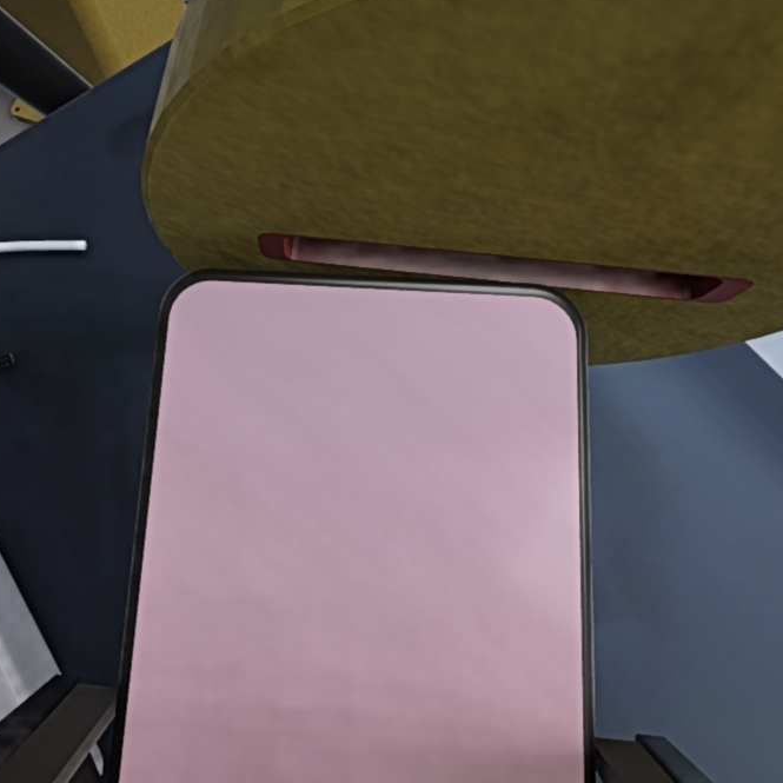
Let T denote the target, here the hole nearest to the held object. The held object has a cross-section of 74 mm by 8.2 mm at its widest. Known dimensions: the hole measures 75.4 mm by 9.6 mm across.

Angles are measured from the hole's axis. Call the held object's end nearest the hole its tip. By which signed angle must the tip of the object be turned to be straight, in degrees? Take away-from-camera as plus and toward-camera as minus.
+9°
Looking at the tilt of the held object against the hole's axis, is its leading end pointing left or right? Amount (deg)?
2 degrees left
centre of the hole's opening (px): [492, 268]
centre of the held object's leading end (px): [369, 278]
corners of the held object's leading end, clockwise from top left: [184, 263], [565, 281], [549, 293], [194, 275]
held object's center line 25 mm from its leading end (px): [363, 418]
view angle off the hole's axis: 64 degrees
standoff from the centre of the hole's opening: 4.2 mm
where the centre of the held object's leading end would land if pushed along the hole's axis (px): [371, 257]
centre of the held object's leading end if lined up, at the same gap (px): [491, 290]
